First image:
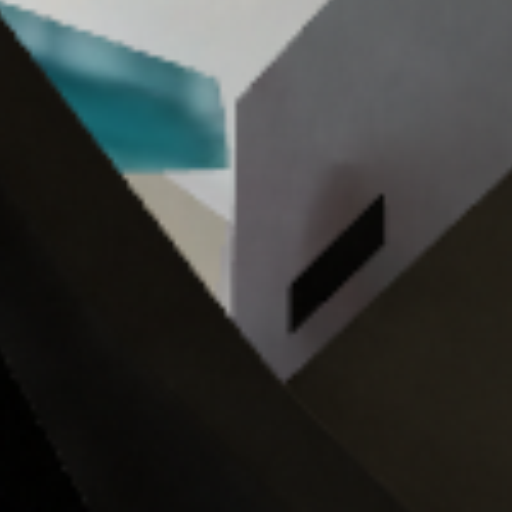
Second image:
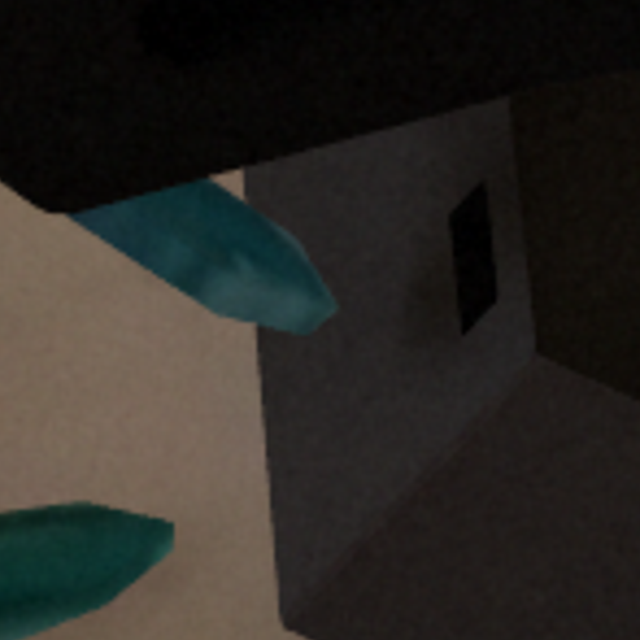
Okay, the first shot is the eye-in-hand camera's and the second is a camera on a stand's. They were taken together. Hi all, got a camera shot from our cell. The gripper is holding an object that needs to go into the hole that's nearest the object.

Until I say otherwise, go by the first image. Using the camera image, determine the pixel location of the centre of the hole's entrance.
[336, 264]
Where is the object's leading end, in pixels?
[231, 144]
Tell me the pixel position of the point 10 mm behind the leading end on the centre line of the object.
[92, 101]
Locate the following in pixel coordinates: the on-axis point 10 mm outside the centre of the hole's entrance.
[190, 201]
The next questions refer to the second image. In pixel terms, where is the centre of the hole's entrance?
[473, 256]
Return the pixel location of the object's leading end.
[322, 313]
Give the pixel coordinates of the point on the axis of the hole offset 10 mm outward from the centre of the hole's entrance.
[341, 195]
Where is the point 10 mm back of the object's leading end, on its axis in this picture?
[205, 237]
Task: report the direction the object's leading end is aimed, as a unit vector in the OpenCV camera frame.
[0.73, 0.49, 0.47]
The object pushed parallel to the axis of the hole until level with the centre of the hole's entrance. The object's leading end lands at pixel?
[404, 351]
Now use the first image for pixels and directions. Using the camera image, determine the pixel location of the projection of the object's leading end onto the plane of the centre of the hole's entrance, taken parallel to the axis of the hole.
[318, 182]
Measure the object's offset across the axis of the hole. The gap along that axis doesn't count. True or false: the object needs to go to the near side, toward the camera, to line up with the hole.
True
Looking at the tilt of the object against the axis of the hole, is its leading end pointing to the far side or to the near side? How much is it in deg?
7° to the far side
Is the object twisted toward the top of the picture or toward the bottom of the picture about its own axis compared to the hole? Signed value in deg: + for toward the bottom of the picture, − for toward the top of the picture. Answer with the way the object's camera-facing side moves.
-5
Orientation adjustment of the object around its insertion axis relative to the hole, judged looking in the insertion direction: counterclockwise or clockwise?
clockwise
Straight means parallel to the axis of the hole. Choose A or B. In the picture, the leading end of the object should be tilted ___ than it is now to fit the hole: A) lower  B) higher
A
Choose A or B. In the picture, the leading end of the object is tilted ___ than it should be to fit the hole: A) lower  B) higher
B
